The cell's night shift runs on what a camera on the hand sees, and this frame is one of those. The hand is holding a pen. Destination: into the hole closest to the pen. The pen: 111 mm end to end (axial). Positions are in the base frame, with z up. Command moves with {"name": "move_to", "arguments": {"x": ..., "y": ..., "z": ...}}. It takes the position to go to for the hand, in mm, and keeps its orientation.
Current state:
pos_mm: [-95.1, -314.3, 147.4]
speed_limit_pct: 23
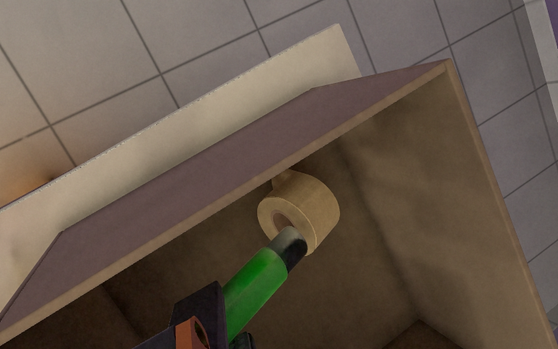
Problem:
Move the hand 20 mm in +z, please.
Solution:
{"name": "move_to", "arguments": {"x": -95.1, "y": -314.3, "z": 167.4}}
